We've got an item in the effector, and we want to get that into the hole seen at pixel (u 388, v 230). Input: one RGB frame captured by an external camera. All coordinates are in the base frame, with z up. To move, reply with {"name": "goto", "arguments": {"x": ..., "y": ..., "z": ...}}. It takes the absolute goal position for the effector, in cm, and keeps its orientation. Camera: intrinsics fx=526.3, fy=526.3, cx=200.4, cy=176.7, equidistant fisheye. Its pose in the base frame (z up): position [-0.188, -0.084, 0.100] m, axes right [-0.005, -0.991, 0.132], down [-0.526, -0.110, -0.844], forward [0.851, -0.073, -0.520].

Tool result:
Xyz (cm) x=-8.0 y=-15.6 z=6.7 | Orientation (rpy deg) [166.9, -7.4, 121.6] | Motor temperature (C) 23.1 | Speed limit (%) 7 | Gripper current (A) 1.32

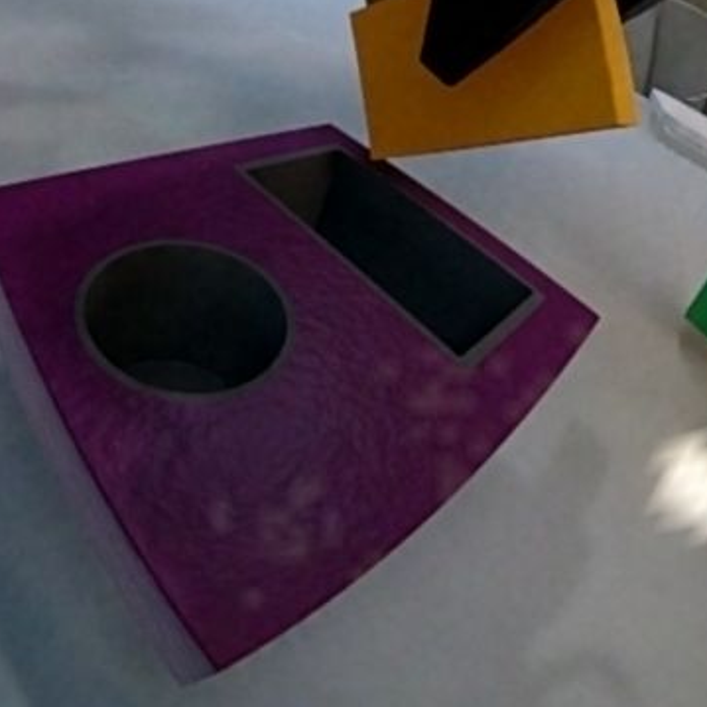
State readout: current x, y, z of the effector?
x=-8.0 y=-15.6 z=6.7
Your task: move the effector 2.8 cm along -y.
{"name": "goto", "arguments": {"x": -8.0, "y": -18.4, "z": 6.7}}
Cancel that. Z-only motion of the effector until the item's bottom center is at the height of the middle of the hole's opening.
{"name": "goto", "arguments": {"x": -8.0, "y": -15.6, "z": 4.6}}
